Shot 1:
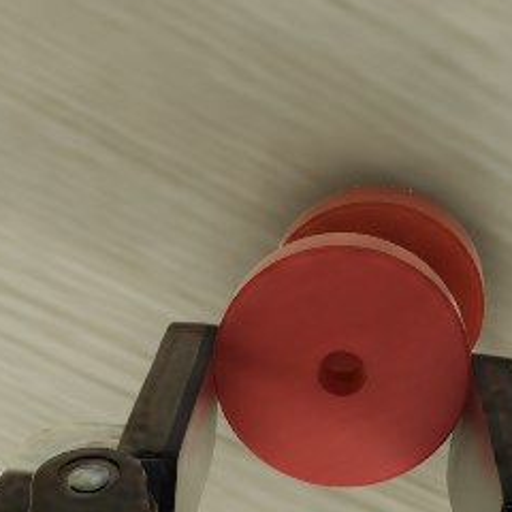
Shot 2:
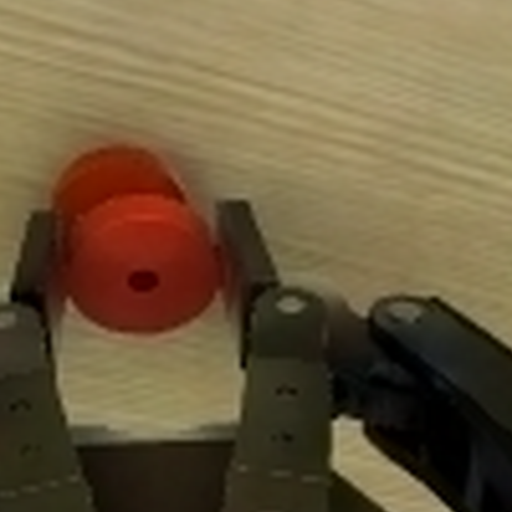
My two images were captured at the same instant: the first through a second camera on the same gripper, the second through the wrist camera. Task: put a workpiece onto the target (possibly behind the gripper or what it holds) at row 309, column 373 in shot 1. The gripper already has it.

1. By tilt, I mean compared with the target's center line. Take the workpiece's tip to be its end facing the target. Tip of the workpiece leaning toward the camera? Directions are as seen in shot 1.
No

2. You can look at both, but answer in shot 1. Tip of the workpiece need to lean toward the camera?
Yes
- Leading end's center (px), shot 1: (343, 350)
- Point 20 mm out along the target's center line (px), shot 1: (365, 367)
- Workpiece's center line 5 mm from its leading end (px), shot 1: (342, 362)
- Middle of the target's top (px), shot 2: (120, 223)
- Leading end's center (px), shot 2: (140, 253)
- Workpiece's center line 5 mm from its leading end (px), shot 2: (141, 267)
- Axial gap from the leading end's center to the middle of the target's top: 15.8 mm
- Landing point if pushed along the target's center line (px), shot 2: (134, 222)
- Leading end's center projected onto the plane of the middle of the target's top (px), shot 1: (351, 306)
